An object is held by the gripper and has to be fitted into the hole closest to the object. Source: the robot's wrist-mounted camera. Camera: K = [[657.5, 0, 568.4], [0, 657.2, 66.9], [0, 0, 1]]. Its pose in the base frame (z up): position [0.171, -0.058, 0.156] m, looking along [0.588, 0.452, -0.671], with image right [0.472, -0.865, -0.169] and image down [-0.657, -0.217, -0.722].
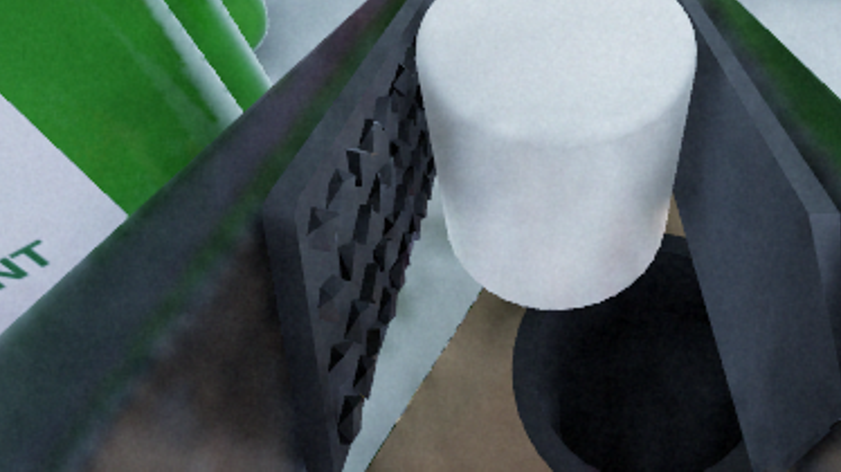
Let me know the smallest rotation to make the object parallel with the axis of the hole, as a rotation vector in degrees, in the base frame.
[-10, -4, 0]
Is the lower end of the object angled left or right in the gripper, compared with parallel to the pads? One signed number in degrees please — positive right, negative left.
1
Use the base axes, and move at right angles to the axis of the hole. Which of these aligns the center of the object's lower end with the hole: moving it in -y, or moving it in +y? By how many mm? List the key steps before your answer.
Move right ≈ 7.0 mm, along [0.65, -0.76, 0.00]
Move away from the camera ≈ -15.9 mm, along [0.76, 0.65, 0.00]
y: 7.0 × -0.76 + -15.9 × 0.65 = -15.7 mm
Final answer: -y, 15.7 mm
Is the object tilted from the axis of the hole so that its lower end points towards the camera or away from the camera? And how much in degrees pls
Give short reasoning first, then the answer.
If it were straight, the object would be seen about 36° from end-on
It's seen about 33° from end-on
Its rear end leans 36 - 33 = 3° towards the camera, so its lower end points away from the camera
Final answer: Away, 3°
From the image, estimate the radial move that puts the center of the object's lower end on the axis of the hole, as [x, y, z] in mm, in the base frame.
[-7.6, -15.7, 0.0]
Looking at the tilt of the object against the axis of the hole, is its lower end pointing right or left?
Left
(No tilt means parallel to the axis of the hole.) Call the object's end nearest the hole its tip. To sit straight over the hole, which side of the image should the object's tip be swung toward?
Right
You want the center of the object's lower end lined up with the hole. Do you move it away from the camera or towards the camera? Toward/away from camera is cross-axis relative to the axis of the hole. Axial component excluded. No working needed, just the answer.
Towards
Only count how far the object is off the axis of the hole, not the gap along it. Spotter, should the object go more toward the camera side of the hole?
Yes
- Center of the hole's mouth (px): [646, 352]
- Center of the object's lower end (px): [556, 209]
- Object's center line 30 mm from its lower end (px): [556, 55]
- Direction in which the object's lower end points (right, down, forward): [-0.01, 0.72, 0.70]
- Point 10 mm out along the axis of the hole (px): [639, 319]
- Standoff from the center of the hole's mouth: 15.9 mm
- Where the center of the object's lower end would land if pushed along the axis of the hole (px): [574, 267]
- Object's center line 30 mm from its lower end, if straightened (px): [507, 54]
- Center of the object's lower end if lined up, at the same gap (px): [634, 296]
